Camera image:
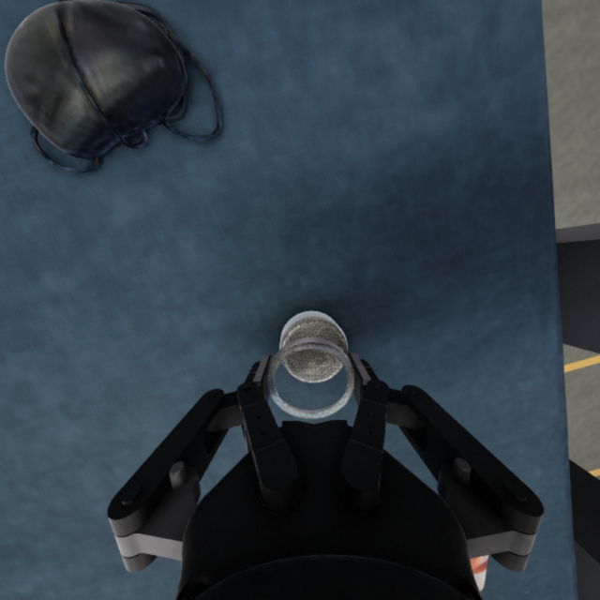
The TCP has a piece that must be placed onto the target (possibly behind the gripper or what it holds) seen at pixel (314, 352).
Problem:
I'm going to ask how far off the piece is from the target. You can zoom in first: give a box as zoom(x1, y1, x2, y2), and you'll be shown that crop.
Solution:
zoom(250, 300, 390, 440)
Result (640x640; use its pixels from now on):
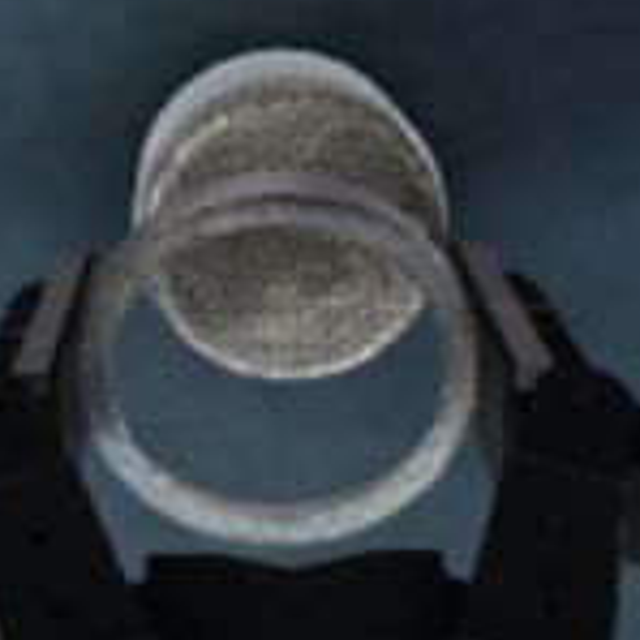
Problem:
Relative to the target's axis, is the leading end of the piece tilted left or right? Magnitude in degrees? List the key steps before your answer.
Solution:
Leading end at (275, 348)
10 mm back along its center line: (278, 388)
If it were straight, that would be at (282, 384)
The difference has a component of 4.8 px left
At about 6.57 px/mm, that's 4.8 / 6.57 = 0.7 mm
Its tail end leans asin(0.7 / 10) = 4° that way, so its leading end points right
So: Right, 4 deg
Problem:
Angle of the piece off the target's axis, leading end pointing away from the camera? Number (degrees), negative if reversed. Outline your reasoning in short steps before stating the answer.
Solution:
If it were straight, the piece would be seen about 31° from end-on
It's seen about 34° from end-on
Its tail end leans 34 - 31 = 3° away from the camera, so its leading end points towards the camera
So: -3
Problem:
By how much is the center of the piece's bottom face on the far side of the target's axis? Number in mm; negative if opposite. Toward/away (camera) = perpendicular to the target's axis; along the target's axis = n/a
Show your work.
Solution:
Leading end at (275, 348), target at (294, 241)
Gap along the axis ≈ 17.6 mm
Pushed straight on, it lands at (266, 296)
Its miss has a component of 46.3 px away from the camera
Scale that way ≈ 5.13 px/mm
Offset = 46.3 / 5.13 = 9.0 mm
So: 9.0
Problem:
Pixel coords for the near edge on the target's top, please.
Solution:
(261, 95)
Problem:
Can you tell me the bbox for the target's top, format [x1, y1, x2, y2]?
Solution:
[140, 93, 446, 382]
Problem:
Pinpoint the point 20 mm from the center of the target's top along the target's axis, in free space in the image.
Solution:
(309, 295)
